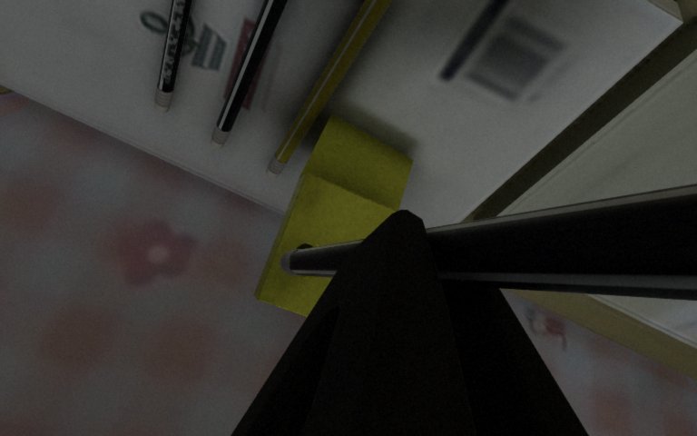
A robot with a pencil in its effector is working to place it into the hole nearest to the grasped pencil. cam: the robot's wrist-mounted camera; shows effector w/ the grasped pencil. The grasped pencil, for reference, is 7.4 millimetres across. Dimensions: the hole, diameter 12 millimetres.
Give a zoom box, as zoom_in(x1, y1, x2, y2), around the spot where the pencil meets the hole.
zoom_in(200, 170, 340, 310)
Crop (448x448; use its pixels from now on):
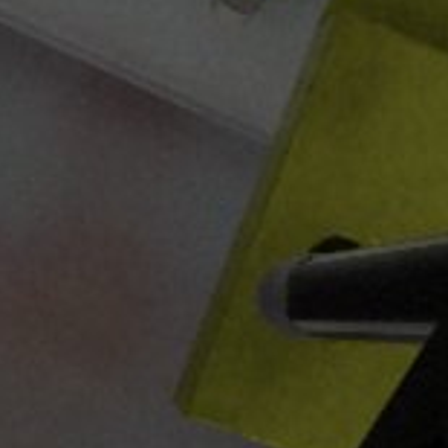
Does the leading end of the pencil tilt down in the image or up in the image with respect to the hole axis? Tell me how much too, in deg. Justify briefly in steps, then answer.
Leading end at x=286, y=298
30 mm back along its center line: x=369, y=293
If it were straight, that would be at x=348, y=311
The difference has a component of 17.7 px up in the image
At about 13.32 px/mm, that's 17.7 / 13.32 = 1.3 mm
Its tail end leans asin(1.3 / 30) = 2° that way, so its leading end points down in the image
Answer: Down, 2 degrees
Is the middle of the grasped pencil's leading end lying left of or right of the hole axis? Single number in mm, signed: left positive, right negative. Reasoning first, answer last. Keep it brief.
Leading end at x=286, y=298, hole at x=349, y=291
Gap along the axis ≈ 12.3 mm
Pushed straight in, it lands at x=268, y=294
Its miss has a component of 81.0 px left
Scale that way ≈ 9.54 px/mm
Offset = 81.0 / 9.54 = 8.5 mm
Answer: 8.5
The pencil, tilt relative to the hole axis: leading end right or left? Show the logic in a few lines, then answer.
Leading end at x=286, y=298
30 mm back along its center line: x=369, y=293
If it were straight, that would be at x=348, y=311
The difference has a component of 21.2 px right
At about 12.95 px/mm, that's 21.2 / 12.95 = 1.6 mm
Its tail end leans asin(1.6 / 30) = 3° that way, so its leading end points left
Answer: Left
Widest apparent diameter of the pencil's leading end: 70 px
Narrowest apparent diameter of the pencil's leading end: 67 px
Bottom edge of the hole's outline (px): x=348, y=350
